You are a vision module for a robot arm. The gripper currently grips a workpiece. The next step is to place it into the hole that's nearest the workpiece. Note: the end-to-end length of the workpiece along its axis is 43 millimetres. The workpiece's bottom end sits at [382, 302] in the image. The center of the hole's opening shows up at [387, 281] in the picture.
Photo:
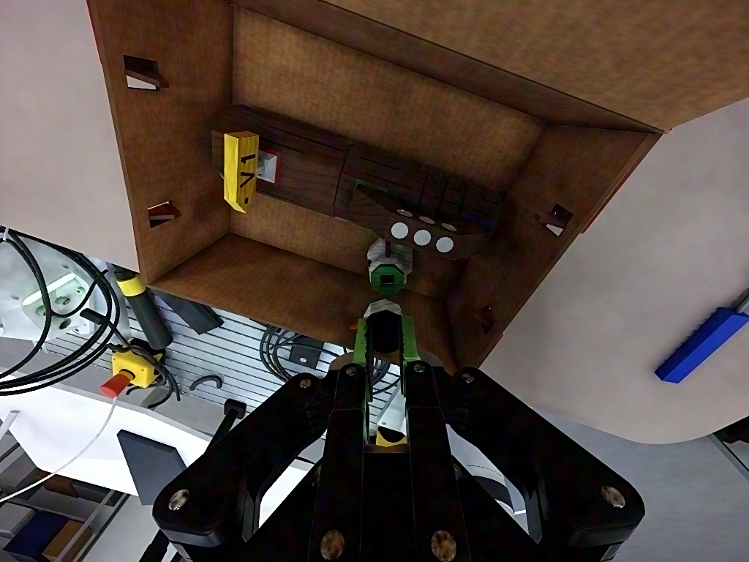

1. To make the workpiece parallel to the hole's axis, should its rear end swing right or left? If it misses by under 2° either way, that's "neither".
left
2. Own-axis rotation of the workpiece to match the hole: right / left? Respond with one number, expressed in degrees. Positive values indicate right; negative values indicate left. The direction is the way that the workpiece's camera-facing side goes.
16
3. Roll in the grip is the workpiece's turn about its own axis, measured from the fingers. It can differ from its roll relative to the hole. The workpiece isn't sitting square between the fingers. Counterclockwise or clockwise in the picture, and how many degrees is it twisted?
Counterclockwise, 16°
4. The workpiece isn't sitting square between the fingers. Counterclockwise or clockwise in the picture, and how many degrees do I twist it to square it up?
Clockwise, 16°
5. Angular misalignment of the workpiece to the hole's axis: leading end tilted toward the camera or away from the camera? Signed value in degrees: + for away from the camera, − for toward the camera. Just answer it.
6
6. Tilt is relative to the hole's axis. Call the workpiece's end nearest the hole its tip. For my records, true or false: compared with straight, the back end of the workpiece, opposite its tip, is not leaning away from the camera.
True
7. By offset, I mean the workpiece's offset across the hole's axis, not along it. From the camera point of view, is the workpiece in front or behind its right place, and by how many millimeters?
Behind, 5.5 mm
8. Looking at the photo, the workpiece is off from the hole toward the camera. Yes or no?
No
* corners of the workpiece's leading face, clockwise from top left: [376, 300], [385, 297], [388, 305], [379, 308]
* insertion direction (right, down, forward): [0.12, -0.52, 0.85]
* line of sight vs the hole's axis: 32°
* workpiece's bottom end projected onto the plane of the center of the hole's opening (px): [385, 286]
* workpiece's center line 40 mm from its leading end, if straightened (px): [376, 343]
